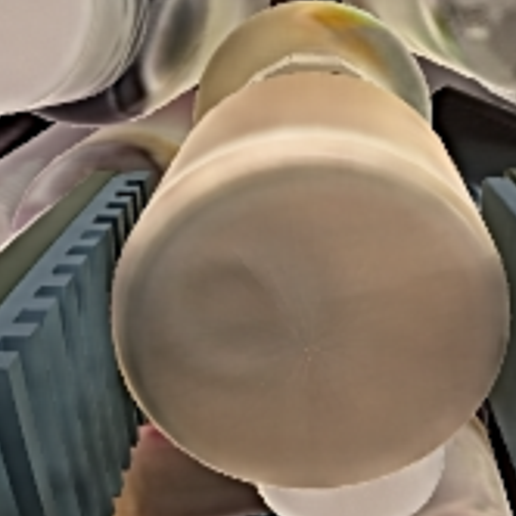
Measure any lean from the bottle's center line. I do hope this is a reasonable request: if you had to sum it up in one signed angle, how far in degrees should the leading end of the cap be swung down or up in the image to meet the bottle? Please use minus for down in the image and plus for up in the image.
-5°
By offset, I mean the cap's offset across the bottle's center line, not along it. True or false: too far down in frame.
True
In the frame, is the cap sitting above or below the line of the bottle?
Below
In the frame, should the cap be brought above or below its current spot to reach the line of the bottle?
Above
